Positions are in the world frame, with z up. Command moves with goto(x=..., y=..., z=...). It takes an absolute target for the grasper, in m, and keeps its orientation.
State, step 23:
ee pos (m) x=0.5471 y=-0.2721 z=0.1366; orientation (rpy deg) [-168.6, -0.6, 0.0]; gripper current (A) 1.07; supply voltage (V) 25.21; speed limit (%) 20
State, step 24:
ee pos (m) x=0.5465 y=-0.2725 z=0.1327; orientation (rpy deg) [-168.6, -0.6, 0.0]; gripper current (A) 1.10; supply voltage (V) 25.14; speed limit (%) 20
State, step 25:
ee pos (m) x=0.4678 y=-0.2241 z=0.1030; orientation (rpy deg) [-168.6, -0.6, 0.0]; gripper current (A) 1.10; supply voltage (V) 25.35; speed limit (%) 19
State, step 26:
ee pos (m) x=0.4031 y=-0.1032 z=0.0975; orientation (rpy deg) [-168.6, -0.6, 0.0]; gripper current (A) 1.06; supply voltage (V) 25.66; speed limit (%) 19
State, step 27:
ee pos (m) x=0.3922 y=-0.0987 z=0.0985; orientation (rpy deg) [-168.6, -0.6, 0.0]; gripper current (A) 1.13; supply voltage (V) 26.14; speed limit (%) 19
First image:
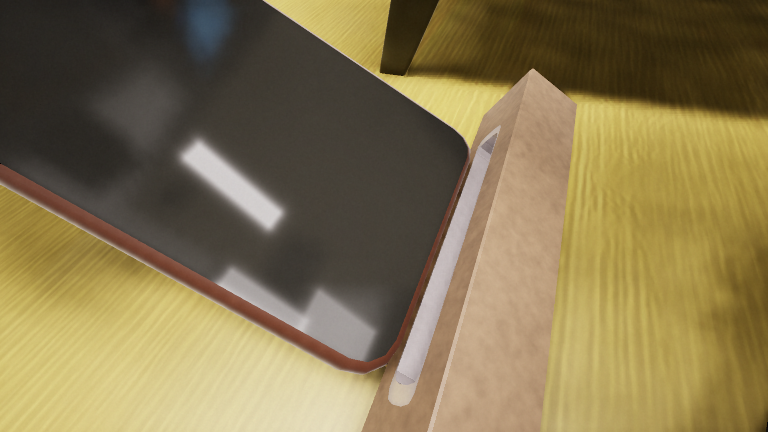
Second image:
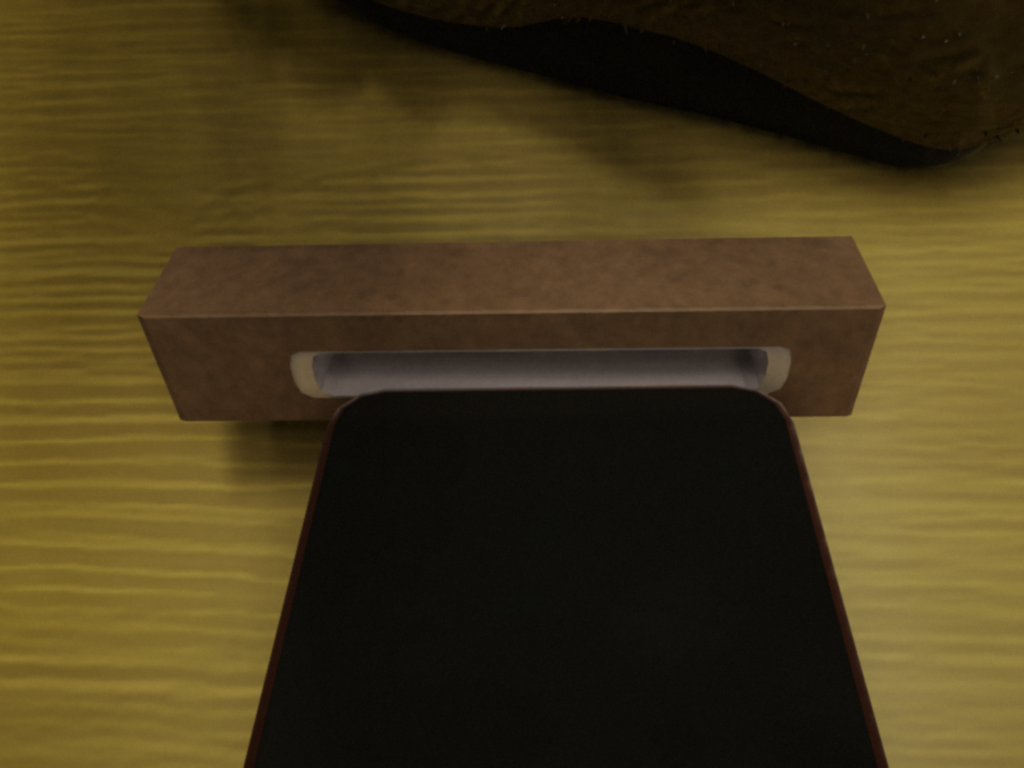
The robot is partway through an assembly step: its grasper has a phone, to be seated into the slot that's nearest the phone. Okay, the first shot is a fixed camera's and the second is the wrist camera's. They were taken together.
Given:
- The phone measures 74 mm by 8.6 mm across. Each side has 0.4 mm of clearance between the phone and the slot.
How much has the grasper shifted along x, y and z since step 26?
x=-0.0109 y=0.0045 z=0.0010
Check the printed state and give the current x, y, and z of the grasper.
x=0.3922 y=-0.0987 z=0.0985
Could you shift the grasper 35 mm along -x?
goto(x=0.3572, y=-0.0987, z=0.0985)
